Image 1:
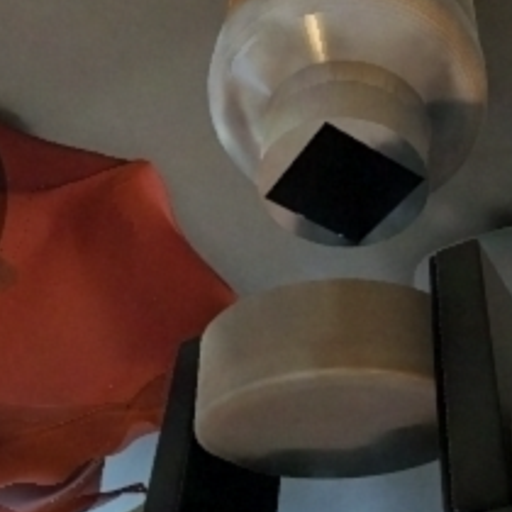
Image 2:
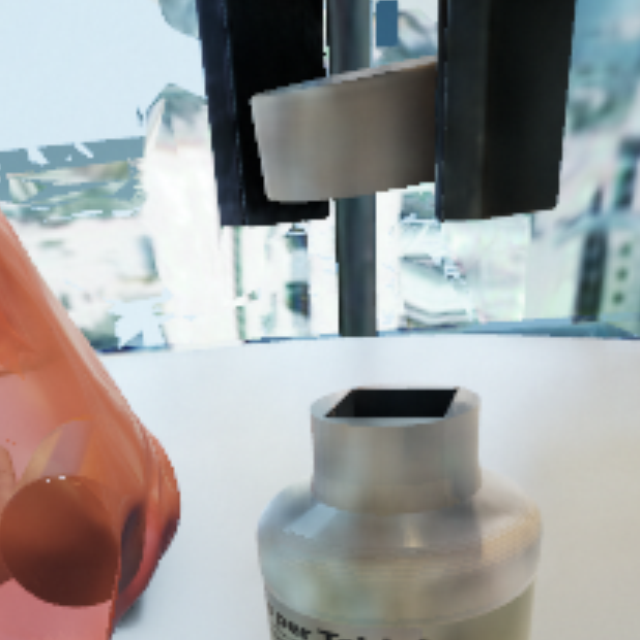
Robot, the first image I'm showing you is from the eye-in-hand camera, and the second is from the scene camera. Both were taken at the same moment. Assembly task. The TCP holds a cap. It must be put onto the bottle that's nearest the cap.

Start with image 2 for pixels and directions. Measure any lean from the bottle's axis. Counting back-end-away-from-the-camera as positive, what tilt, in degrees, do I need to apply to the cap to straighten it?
7 degrees
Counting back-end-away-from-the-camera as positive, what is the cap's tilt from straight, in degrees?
-7 degrees
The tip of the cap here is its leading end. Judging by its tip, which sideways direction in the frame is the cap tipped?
Right
